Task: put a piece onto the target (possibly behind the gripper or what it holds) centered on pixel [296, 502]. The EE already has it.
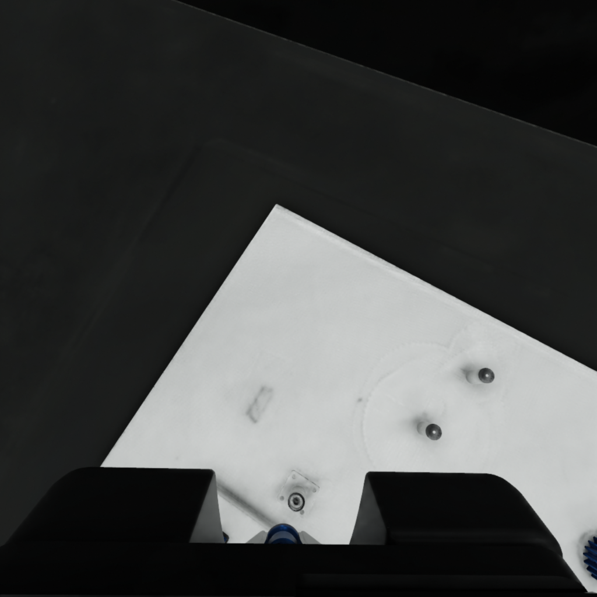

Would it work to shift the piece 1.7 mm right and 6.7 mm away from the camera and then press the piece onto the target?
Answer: No. That move goes the wrong way. Tilt the piece's rear end 5° left, pivoting on its leading end. Shift the piece 1.7 mm right and 6.7 mm toward the camera. Then guide it straight on.
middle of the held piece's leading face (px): [282, 543]
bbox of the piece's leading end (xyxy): [264, 522, 300, 564]
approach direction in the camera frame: [0.06, 0.25, 0.97]
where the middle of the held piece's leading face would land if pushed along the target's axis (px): [289, 516]
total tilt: 5°
